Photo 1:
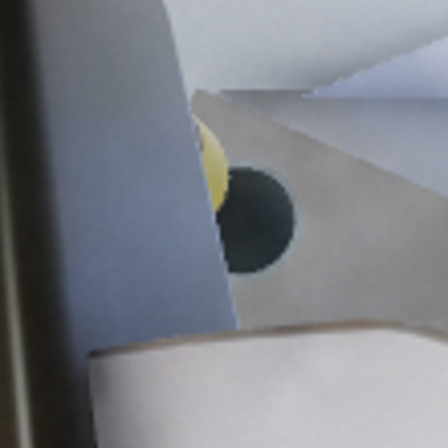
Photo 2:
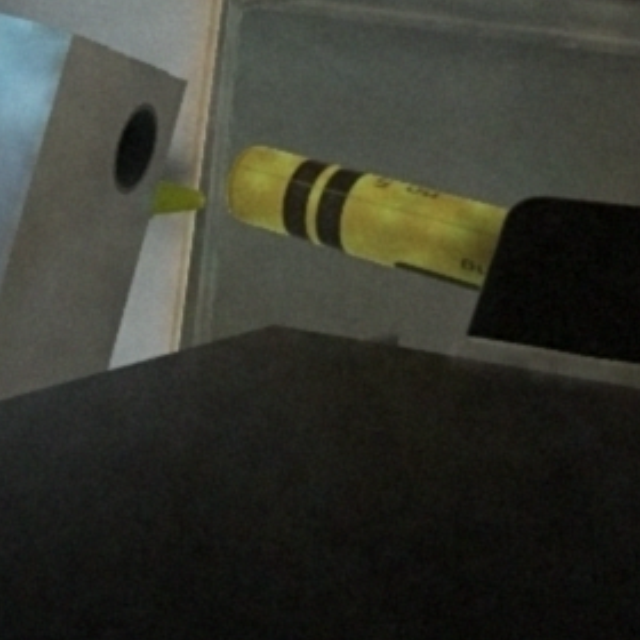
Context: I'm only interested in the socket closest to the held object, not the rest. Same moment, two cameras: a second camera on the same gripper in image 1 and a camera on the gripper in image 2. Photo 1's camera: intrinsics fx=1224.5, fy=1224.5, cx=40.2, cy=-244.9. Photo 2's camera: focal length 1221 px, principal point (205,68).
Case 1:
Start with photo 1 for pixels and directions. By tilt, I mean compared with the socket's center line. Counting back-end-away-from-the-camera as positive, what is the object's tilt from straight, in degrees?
-8.3 degrees
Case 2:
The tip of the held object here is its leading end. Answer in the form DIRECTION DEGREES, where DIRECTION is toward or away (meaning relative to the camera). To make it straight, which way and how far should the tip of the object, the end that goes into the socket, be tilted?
toward 8.3
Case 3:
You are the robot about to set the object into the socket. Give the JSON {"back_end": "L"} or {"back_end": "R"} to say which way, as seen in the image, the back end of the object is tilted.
{"back_end": "L"}
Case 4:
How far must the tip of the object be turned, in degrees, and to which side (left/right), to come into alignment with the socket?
10.0 degrees, left
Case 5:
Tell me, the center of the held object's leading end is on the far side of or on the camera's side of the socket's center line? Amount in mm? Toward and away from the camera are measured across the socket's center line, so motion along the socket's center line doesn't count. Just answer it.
Camera's side, 3 mm
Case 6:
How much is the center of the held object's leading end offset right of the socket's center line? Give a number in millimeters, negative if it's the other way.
-3
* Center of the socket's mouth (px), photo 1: (239,219)
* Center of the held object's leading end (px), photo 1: (178,178)
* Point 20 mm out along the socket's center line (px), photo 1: (192,95)
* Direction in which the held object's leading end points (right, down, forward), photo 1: [0.40, 0.53, 0.75]
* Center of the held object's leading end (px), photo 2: (246,182)
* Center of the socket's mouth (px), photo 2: (136,148)
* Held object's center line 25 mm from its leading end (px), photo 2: (465,243)
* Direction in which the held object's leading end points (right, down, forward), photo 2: [-0.80, -0.18, 0.57]
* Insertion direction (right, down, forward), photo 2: [-0.90, -0.22, 0.37]
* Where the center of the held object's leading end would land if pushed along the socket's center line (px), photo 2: (119,146)
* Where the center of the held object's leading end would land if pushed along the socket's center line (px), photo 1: (216,267)
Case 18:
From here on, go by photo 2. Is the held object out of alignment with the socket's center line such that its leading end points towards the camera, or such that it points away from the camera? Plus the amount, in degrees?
Away, 12.9°
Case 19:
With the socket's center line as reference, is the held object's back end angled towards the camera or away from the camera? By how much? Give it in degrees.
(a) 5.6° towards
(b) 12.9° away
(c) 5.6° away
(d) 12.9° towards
d
